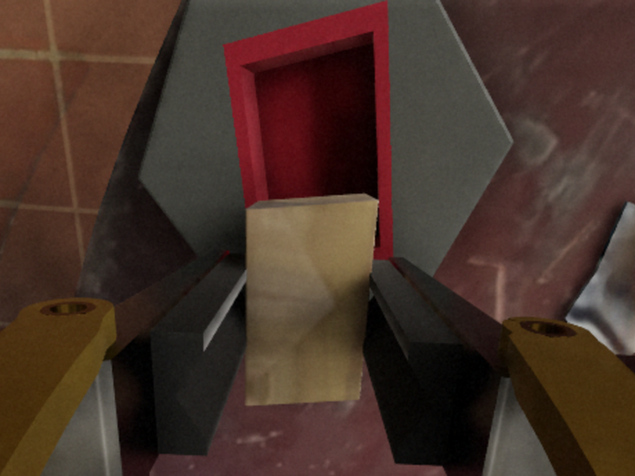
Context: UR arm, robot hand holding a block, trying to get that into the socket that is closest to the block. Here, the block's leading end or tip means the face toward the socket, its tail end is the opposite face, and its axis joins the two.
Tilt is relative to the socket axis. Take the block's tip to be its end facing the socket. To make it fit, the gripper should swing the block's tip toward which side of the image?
Right
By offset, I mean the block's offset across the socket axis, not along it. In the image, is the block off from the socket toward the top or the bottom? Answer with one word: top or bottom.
bottom
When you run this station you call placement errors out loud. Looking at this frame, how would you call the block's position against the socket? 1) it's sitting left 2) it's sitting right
1
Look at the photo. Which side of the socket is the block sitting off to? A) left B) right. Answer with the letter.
A
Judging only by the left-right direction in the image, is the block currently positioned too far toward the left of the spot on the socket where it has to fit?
Yes
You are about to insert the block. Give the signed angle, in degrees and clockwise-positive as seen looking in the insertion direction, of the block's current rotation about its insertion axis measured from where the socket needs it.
+8°
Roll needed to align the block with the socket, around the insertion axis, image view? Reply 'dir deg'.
ccw 8
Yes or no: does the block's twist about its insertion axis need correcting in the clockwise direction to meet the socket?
No
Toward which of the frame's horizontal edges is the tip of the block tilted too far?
Toward the bottom edge
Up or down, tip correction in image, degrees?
Up 3°
